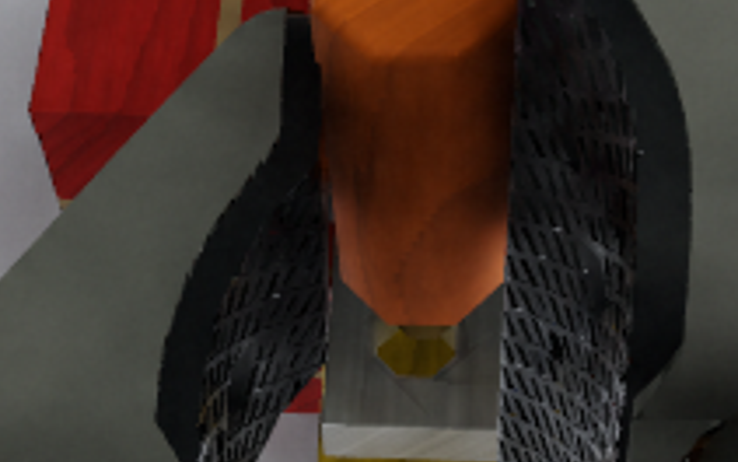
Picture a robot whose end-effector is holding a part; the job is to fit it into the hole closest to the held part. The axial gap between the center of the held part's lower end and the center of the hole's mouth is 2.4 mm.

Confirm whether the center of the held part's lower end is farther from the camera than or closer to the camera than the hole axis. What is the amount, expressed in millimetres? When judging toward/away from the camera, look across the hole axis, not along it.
0 mm

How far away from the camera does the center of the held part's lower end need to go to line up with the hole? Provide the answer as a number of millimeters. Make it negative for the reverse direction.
0

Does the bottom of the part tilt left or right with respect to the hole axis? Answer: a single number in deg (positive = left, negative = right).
-1

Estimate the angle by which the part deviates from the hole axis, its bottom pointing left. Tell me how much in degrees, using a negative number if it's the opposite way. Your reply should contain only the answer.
-1

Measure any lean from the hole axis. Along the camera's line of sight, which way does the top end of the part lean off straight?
Toward the camera

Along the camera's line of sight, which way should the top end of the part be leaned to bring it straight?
Away from the camera
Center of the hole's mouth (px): (416, 334)
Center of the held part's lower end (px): (424, 322)
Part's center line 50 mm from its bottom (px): (418, 39)
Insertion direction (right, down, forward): [0.01, 0.59, 0.81]
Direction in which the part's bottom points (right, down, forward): [0.02, 0.51, 0.86]
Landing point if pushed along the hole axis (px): (424, 334)
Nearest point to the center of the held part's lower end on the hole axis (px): (416, 322)
